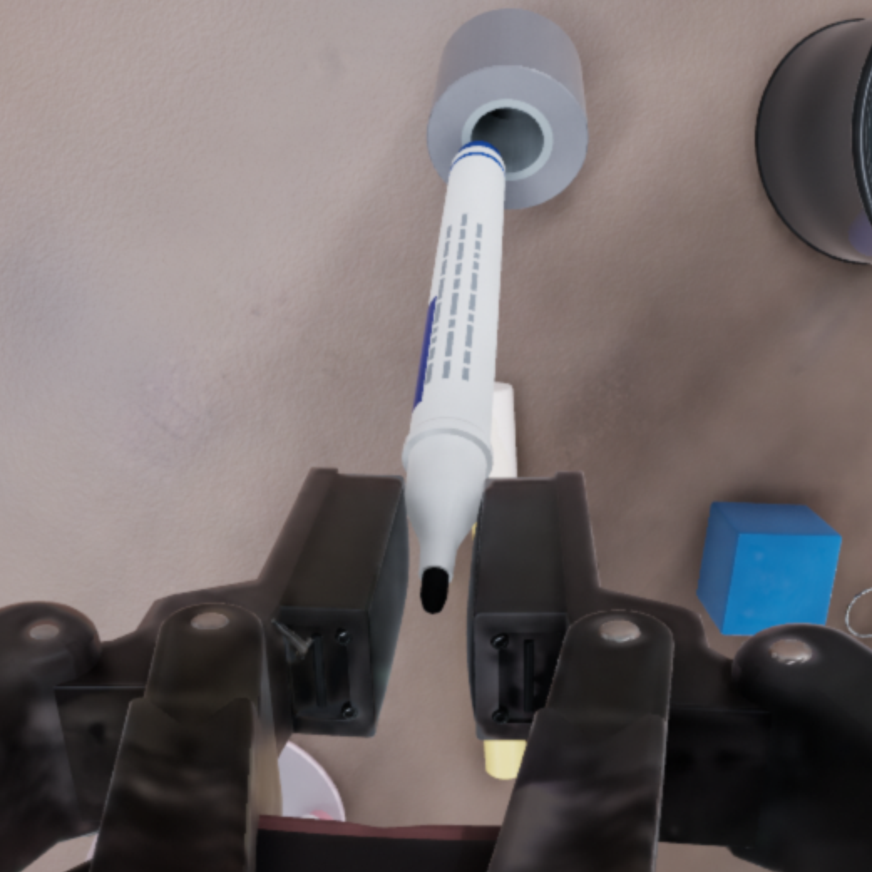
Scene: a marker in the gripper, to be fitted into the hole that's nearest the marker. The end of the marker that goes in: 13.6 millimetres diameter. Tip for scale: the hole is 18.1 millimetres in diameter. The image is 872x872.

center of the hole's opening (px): [507, 140]
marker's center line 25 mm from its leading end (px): [473, 210]
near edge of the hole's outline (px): [509, 107]
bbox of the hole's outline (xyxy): [470, 107, 543, 172]
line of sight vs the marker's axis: 27.6 degrees
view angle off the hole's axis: 26.8 degrees
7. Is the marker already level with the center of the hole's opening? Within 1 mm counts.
yes
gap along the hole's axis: 0 mm
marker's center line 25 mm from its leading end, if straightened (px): [474, 211]
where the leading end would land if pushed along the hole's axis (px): [479, 160]
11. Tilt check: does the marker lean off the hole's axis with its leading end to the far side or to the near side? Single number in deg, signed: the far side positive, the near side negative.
+0.4
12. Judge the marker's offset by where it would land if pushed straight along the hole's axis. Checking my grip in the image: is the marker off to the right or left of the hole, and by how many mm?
Left, 7 mm
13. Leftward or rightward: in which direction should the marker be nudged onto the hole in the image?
Rightward
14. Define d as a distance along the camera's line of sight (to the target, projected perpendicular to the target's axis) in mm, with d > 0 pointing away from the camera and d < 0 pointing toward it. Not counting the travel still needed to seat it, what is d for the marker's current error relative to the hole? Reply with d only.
6
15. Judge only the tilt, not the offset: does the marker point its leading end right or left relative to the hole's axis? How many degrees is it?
right, 0.4 degrees
